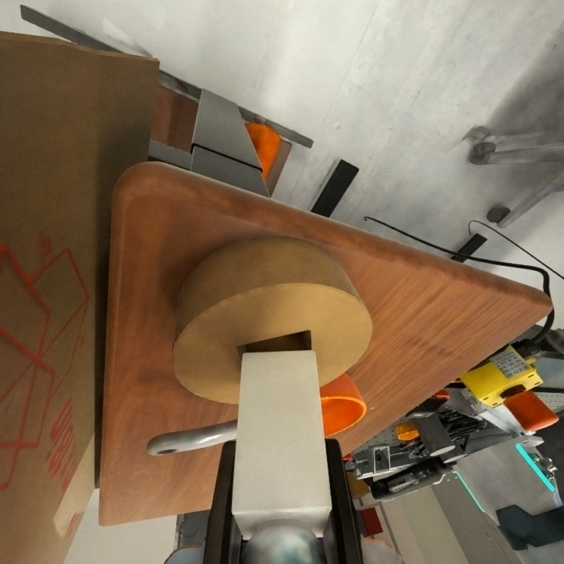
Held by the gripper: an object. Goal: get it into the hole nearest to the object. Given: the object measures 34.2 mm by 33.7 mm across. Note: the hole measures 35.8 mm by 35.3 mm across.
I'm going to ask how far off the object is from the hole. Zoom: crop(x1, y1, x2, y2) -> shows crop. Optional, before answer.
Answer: crop(60, 214, 410, 564)
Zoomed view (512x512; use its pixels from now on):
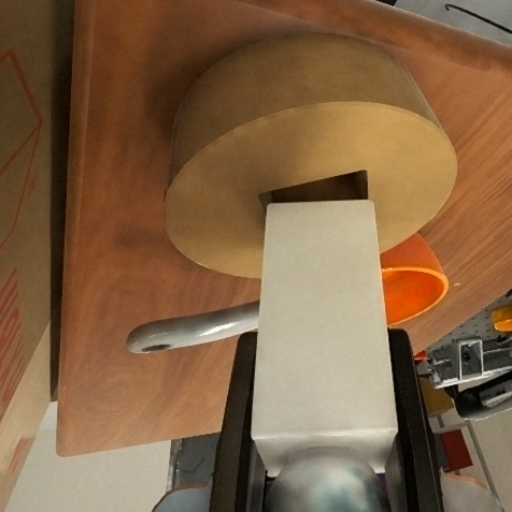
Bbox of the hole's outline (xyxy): [257, 168, 369, 247]

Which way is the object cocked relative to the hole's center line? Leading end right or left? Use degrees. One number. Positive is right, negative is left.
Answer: 9

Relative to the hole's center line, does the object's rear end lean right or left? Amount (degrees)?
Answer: Left, 9°
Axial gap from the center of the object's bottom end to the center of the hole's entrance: 0.006 m
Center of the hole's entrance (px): (319, 211)

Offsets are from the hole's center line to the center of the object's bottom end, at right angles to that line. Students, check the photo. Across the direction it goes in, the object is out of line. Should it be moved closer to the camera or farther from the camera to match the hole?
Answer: Closer

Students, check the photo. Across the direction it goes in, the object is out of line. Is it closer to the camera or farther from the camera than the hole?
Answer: Farther

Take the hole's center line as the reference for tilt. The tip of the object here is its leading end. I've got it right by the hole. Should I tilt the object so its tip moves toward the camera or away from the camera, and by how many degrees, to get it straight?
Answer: Tip toward the camera, 9°

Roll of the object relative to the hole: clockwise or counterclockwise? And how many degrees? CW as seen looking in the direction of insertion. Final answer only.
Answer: Clockwise, 5°

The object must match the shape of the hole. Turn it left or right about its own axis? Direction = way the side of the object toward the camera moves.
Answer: Left
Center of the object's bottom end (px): (321, 234)
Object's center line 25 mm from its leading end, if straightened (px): (338, 311)

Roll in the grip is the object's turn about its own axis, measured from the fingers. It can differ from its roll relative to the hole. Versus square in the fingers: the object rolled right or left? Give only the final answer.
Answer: Left
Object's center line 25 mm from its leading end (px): (323, 308)
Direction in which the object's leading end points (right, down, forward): [-0.02, -0.56, 0.83]
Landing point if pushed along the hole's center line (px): (318, 217)
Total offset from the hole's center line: 0.004 m
